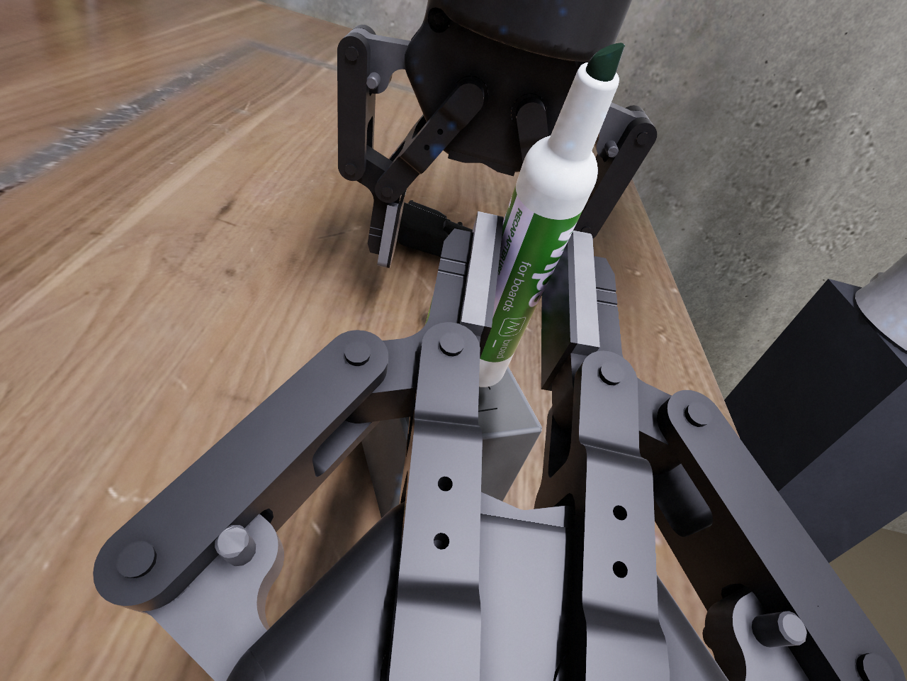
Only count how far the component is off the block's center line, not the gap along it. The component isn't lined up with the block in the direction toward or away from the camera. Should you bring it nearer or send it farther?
Farther
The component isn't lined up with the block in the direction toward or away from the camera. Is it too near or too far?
Too near
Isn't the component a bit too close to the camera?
Yes
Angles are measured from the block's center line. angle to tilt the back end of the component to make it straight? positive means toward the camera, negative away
-18°
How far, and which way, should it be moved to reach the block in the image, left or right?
6.1 mm left
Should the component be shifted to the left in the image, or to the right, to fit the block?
It should be shifted to the left.
